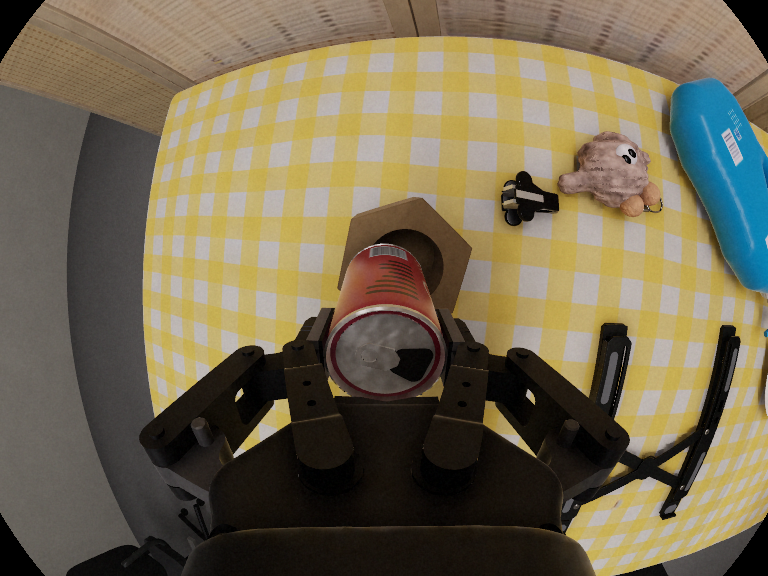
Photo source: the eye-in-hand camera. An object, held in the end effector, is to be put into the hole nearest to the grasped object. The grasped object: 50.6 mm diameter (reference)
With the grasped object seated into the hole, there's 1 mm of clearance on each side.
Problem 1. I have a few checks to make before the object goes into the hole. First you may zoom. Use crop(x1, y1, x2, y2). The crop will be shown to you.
crop(260, 170, 490, 400)
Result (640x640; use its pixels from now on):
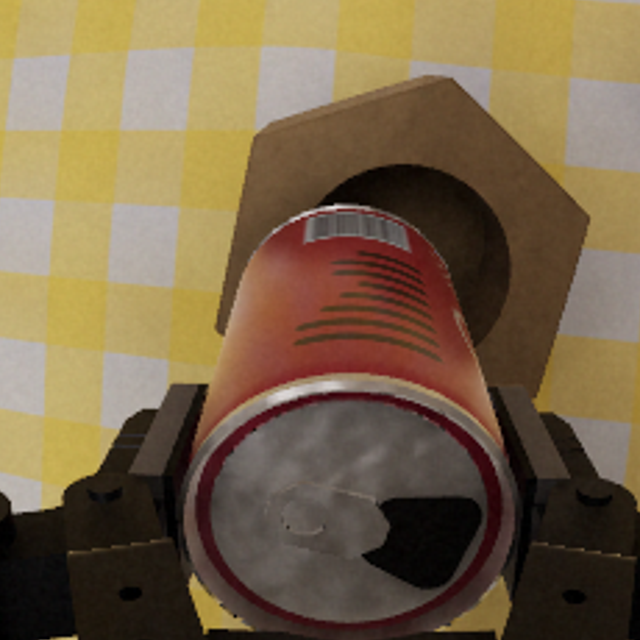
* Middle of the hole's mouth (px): (403, 273)
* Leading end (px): (345, 306)
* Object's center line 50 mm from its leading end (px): (347, 413)
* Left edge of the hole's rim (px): (292, 273)
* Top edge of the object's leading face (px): (346, 203)
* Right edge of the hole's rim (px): (510, 273)
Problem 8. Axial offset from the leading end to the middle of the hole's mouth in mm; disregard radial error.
Can't tell exactly from nearly end-on: roughly 0 to 16 mm. A side view would settle it.
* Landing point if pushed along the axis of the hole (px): (345, 299)
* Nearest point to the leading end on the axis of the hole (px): (405, 280)
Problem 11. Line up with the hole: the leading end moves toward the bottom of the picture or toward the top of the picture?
Up
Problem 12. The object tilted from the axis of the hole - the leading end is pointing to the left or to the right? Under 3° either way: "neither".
neither
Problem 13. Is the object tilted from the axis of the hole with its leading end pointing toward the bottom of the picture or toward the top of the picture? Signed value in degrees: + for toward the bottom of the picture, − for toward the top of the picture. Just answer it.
-6.6
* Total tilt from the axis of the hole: 6.7°
